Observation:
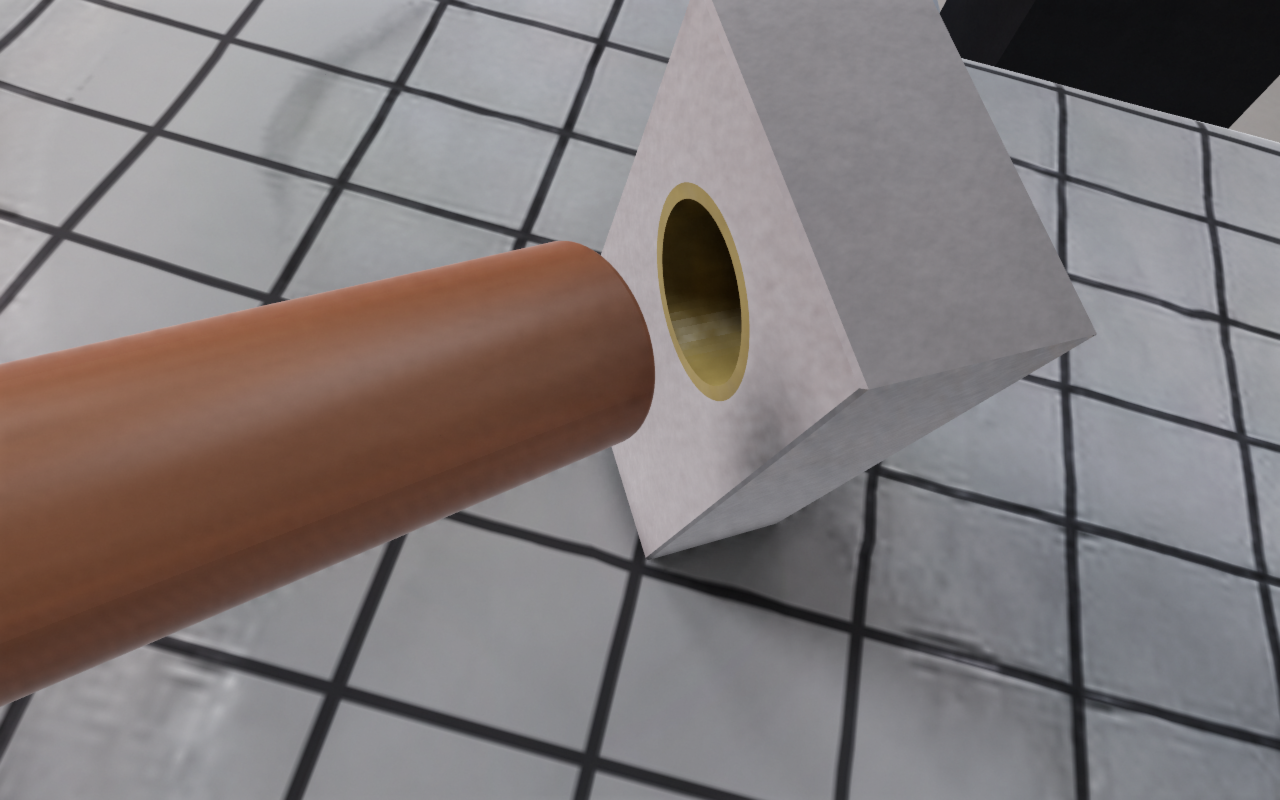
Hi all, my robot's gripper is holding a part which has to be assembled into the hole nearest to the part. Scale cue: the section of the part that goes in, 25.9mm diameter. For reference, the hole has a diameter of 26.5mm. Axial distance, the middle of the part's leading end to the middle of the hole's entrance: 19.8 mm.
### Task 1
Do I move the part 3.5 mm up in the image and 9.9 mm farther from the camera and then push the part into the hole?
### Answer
No. Tilt the part's tail end 5° up in the image and 21° farther from the camera, pivoting on its leading end. Then make that move, and slide it straight in.
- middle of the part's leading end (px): (588, 343)
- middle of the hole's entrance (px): (698, 294)
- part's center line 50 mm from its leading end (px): (151, 484)
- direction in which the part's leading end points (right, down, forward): [0.73, -0.29, 0.61]
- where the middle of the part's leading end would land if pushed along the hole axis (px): (731, 314)
